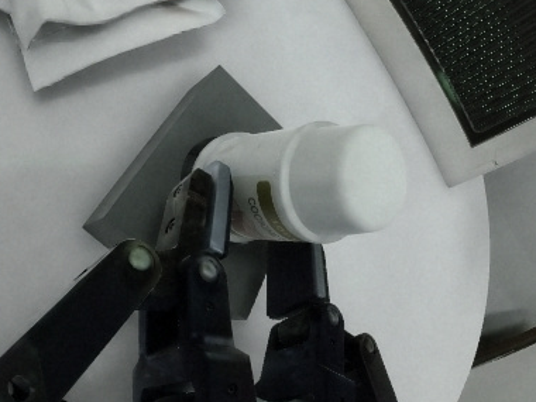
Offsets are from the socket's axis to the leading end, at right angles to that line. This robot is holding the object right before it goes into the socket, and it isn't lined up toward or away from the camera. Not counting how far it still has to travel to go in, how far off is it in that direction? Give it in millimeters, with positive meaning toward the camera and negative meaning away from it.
+3.6 mm
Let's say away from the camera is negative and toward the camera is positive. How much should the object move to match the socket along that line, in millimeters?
-3.6 mm
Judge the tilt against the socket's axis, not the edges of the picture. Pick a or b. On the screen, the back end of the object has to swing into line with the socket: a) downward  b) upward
b
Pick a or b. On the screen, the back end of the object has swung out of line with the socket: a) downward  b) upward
a
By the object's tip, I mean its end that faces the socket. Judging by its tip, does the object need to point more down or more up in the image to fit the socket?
down
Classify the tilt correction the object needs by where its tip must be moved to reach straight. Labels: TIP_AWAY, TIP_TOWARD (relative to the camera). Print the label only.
TIP_TOWARD
